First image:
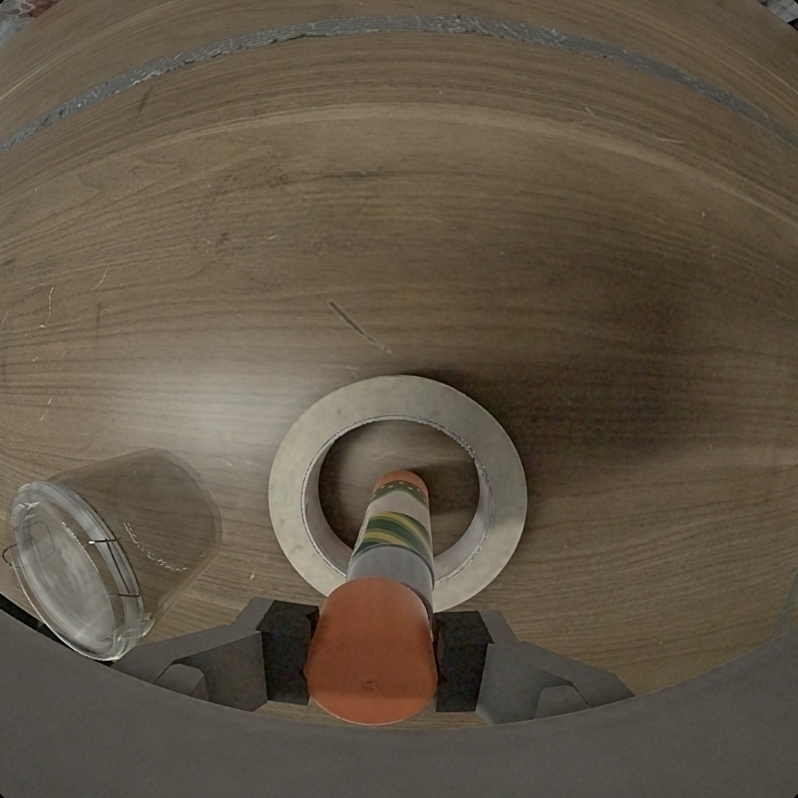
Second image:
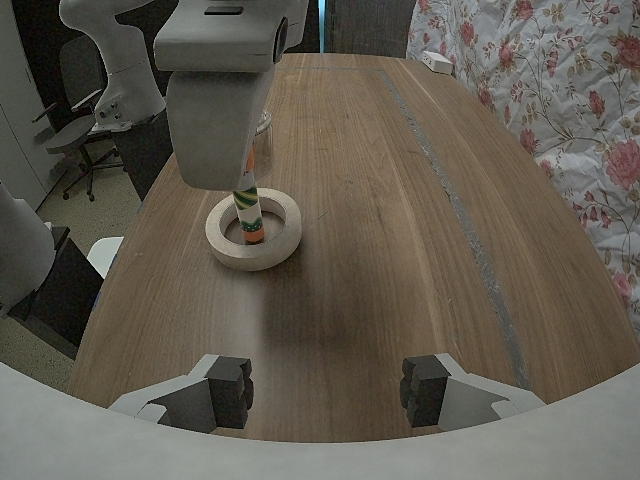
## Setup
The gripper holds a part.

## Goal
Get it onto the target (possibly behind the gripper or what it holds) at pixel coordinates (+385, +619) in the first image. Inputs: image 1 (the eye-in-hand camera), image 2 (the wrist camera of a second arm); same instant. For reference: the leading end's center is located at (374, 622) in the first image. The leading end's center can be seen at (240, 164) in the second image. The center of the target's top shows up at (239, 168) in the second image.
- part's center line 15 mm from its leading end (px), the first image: (371, 658)
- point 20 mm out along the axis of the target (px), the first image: (378, 673)
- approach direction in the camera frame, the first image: [0.04, -0.09, 1.00]
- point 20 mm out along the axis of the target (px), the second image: (236, 151)
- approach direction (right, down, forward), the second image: [-0.01, 0.65, 0.76]
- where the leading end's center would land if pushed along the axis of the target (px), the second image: (241, 166)
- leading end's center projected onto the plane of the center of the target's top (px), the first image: (375, 616)
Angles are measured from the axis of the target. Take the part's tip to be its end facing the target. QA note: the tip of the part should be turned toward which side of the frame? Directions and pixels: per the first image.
Right
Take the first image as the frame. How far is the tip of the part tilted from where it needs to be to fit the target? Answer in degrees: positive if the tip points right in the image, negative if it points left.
-3°
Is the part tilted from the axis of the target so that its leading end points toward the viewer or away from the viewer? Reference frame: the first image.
away
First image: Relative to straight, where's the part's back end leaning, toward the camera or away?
It's leaning toward the camera.
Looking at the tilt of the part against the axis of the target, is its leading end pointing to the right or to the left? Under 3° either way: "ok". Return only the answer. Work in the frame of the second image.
left
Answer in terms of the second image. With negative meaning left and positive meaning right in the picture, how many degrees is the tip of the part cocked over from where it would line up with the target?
-4°
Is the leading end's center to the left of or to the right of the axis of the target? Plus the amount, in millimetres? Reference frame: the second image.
1 mm right
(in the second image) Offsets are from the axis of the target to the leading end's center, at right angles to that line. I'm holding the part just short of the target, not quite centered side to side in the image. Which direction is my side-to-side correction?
Leftward.
